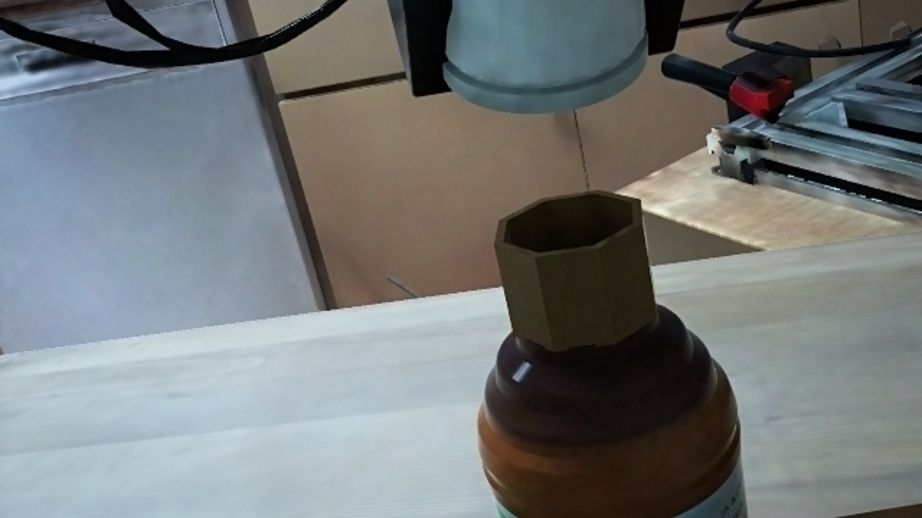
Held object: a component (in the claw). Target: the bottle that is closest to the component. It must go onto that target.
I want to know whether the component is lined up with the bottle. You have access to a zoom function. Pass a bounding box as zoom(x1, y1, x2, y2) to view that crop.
zoom(340, 0, 730, 390)
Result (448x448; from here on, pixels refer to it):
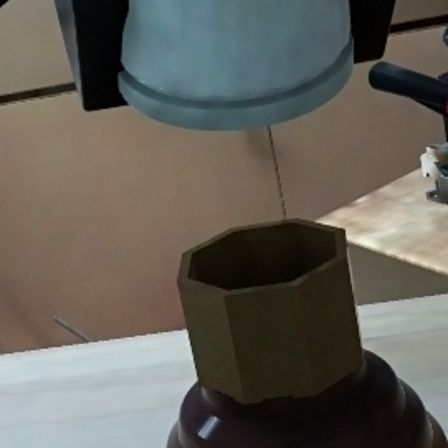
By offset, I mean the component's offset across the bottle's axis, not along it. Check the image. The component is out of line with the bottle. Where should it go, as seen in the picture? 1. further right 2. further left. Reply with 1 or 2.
2
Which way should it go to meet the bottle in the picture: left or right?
Left
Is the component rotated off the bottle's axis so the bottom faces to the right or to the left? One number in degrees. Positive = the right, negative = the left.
-6
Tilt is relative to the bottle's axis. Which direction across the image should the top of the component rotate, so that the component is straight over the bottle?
Left
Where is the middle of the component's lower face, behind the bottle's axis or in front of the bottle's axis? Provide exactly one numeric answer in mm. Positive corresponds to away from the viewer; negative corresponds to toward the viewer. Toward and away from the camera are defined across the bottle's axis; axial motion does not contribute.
-1.7
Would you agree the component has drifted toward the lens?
Yes
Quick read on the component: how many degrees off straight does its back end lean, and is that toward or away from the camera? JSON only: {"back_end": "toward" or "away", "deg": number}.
{"back_end": "toward", "deg": 14}
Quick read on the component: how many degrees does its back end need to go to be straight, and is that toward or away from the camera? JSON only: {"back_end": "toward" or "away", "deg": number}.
{"back_end": "away", "deg": 14}
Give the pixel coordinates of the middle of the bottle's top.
(262, 255)
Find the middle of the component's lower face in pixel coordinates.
(234, 69)
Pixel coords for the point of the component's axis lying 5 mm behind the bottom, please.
(232, 34)
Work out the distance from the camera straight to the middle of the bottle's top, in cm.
18.4 cm
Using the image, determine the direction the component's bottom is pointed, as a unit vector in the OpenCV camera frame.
[0.10, 0.78, 0.62]
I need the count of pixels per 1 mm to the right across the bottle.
7.4
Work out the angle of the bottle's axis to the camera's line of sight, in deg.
67°
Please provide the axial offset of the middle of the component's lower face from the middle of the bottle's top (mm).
26.6 mm
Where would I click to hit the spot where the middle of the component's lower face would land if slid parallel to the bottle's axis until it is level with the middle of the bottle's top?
(268, 259)
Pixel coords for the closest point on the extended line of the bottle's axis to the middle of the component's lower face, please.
(228, 67)
